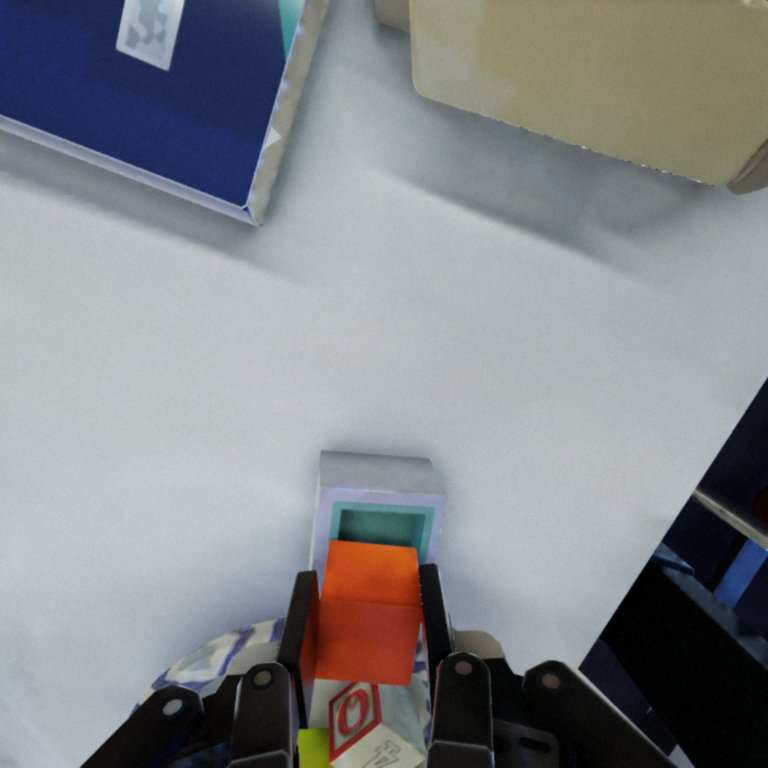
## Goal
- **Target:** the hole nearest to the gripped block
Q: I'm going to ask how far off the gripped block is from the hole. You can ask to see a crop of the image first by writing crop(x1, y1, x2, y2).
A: crop(250, 450, 480, 680)
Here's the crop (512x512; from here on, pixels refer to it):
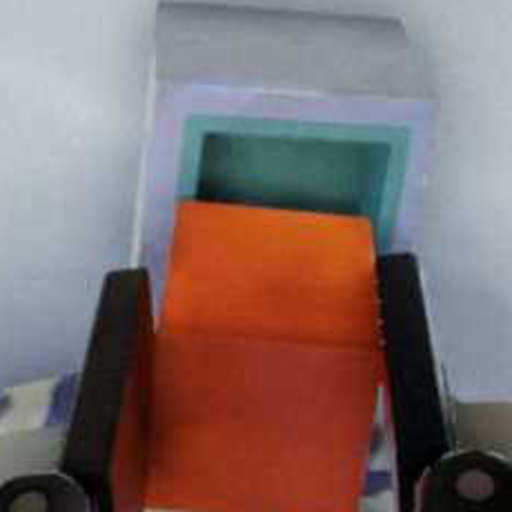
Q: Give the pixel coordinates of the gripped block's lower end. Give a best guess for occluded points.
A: x=263, y=286
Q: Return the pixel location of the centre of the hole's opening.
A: x=286, y=219
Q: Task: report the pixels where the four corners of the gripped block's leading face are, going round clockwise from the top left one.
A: x=177, y=197, x=370, y=215, x=345, y=370, x=161, y=353
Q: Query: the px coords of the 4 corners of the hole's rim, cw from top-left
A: x=203, y=131, x=391, y=143, x=364, y=302, x=183, y=295
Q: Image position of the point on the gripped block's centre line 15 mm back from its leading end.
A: x=262, y=354
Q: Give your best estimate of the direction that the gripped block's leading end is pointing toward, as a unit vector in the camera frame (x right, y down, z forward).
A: [-0.01, -0.28, 0.96]
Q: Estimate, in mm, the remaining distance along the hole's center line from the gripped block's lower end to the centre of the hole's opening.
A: 8 mm
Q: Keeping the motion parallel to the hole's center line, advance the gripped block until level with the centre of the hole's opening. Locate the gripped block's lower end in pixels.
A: x=260, y=256
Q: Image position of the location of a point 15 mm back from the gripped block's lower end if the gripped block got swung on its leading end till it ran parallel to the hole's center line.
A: x=272, y=352
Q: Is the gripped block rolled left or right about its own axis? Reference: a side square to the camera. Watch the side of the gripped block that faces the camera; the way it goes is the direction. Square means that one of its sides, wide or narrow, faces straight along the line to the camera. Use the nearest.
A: Right
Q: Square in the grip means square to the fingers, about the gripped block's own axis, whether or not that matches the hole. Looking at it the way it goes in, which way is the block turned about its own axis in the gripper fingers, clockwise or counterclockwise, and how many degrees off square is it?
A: 10° clockwise
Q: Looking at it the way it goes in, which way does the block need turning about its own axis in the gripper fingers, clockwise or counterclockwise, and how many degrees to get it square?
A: 10° counterclockwise
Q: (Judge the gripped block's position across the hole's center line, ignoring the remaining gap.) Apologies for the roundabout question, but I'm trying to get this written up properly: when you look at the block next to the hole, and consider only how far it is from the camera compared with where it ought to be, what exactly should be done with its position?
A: Move it closer to the camera
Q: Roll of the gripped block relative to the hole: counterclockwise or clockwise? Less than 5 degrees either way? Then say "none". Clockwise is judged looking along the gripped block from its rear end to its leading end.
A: none
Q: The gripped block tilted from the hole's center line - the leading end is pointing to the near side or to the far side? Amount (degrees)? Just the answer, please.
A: 0 degrees
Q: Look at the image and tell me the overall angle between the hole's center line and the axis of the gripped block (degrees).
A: 6
